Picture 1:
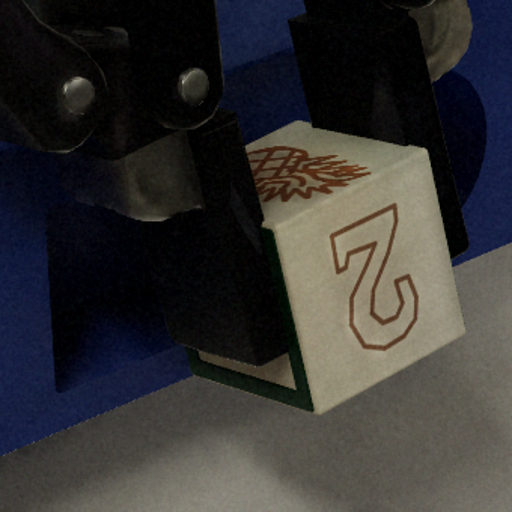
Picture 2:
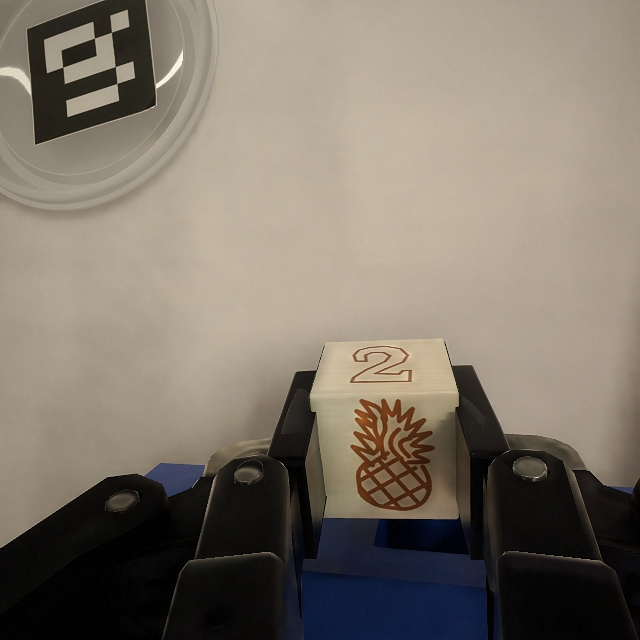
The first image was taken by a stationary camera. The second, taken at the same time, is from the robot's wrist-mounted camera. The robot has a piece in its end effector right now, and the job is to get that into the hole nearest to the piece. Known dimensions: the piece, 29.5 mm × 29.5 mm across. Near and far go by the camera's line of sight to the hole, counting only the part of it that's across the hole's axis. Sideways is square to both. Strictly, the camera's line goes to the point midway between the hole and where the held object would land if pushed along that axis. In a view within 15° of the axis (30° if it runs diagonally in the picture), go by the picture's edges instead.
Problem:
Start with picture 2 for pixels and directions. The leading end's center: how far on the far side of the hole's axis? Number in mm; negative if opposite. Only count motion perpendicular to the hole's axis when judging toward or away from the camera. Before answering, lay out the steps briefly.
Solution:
Picture 2: leading end at [388, 477], hole at [443, 516]
Picture 1: leading end at [244, 247], hole at [133, 270]
Let g be the gap along the axis, d the offset away from picture 2's camera, and s the offset to the right in picture 2
s ≈ -12.7 mm
In picture 2 it looks 7.8 mm out along the axis: 0.88 g + 0.48 d + 0.02 s = 7.8
In picture 1 it looks -10.9 mm across the axis (down is positive): 0.72 d + 0.69 s = -10.9
Solving: g = 10.8 mm, d = -3.0 mm
=> -3.0
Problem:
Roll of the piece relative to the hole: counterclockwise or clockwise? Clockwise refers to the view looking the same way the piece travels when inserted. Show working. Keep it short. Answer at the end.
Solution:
Across its leading end, its midline runs from [327, 477] to [452, 478]
Matched to the hole, that would run from [327, 474] to [452, 481]
So it's rolled about 5° counterclockwise
=> counterclockwise
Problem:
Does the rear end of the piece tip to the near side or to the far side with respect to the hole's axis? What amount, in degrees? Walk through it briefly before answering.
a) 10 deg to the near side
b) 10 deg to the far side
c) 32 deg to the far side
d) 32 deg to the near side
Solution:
Leading end at [388, 477]
20 mm back along its center line: [384, 402]
If it were straight, that would be at [386, 396]
The difference has a component of 4.7 px to the near side
At about 1.31 px/mm, that's 4.7 / 1.31 = 3.6 mm
Its rear end leans asin(3.6 / 20) = 10° that way, so its leading end points to the far side
=> a
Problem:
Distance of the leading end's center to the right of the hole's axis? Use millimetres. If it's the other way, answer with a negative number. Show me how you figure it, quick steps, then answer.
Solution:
Leading end at [388, 477], hole at [443, 516]
Gap along the axis ≈ 10.8 mm
Pushed straight in, it lands at [389, 520]
Its miss has a component of 53.6 px left
Scale that way ≈ 4.23 px/mm
Offset = 53.6 / 4.23 = 12.7 mm
=> -12.7
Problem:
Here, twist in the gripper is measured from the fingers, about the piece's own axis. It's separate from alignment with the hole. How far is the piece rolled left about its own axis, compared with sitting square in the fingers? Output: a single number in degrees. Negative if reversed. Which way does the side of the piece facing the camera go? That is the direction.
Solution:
1
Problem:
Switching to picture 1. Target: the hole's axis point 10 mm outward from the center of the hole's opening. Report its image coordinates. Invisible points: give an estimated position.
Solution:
[175, 293]
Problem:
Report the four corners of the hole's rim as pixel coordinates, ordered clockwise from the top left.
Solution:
[44, 209], [209, 147], [216, 329], [55, 395]
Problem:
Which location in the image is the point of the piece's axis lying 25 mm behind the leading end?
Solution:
[353, 276]
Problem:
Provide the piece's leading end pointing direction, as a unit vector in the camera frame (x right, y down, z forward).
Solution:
[-0.63, -0.15, 0.76]
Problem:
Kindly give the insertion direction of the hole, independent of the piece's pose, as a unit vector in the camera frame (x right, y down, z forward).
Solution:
[-0.64, -0.32, 0.70]
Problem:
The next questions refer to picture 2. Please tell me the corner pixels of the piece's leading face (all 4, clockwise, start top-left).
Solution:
[332, 444], [445, 443], [460, 520], [319, 519]
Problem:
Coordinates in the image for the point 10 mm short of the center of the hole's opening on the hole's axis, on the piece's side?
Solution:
[442, 477]
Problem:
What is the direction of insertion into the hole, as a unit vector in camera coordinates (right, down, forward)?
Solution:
[0.05, 0.99, 0.14]
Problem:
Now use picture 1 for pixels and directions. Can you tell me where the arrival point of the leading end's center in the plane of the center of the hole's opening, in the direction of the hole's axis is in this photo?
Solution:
[198, 223]
